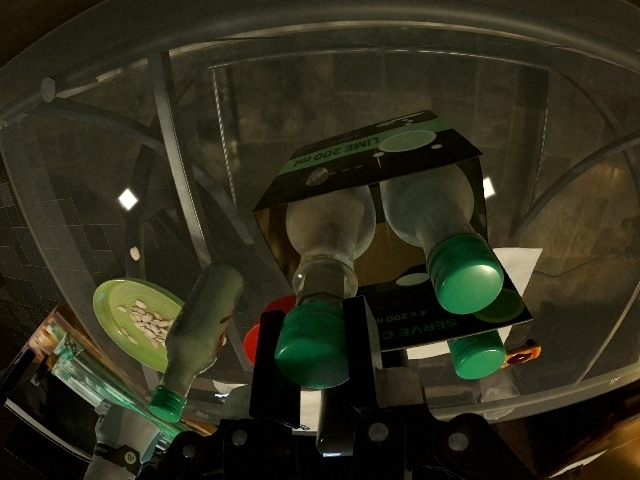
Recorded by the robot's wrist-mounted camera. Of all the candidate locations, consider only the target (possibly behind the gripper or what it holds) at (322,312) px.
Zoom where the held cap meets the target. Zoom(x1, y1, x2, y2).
zoom(250, 260, 380, 390)
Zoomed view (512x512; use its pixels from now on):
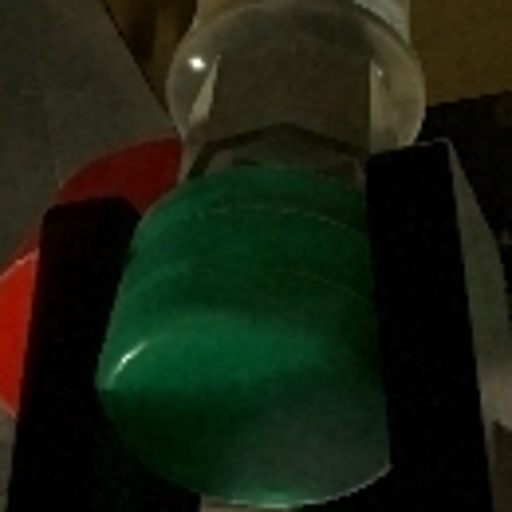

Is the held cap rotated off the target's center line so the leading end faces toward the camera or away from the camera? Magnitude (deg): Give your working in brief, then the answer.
If it were straight, the held cap would be seen about 49° from end-on
It's seen about 45° from end-on
Its back end leans 49 - 45 = 4° toward the camera, so its leading end points away from the camera
So: Away, 4°

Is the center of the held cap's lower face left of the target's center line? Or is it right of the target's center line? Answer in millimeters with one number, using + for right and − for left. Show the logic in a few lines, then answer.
Leading end at [274, 275], target at [285, 205]
Gap along the axis ≈ 8.5 mm
Pushed straight on, it lands at [281, 206]
Its miss has a component of 4.4 px left
Scale that way ≈ 10.94 px/mm
Offset = 4.4 / 10.94 = 0.4 mm
So: -0.4

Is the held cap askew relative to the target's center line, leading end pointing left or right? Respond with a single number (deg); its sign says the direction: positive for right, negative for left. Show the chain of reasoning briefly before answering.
Leading end at [274, 275]
10 mm back along its center line: [262, 361]
If it were straight, that would be at [265, 366]
The difference has a component of 3.3 px left
At about 12.43 px/mm, that's 3.3 / 12.43 = 0.3 mm
Its back end leans asin(0.3 / 10) = 2° that way, so its leading end points right
So: 2

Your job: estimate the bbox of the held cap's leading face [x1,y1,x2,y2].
[129, 163, 421, 370]

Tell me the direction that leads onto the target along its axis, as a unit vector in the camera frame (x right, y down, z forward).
[0.07, -0.53, 0.85]
